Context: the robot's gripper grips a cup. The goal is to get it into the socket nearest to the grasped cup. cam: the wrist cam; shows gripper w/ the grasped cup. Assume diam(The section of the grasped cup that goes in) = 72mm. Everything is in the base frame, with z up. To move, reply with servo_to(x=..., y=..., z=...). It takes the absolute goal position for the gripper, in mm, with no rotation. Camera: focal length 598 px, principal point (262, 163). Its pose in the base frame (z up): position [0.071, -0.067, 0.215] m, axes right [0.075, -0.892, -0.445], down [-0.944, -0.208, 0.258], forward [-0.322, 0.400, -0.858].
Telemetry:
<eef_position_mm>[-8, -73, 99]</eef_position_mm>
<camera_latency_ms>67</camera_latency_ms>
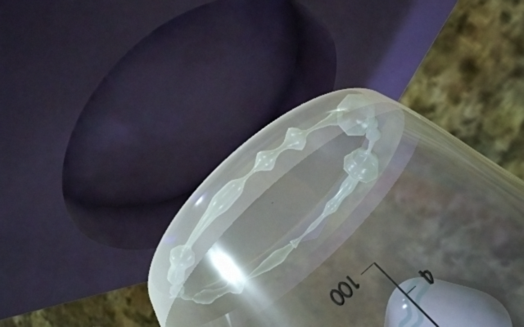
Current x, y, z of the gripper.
[-8, -73, 99]
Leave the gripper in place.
servo_to(x=-8, y=-73, z=99)
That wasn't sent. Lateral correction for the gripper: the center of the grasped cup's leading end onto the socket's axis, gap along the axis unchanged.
servo_to(x=-5, y=-73, z=103)
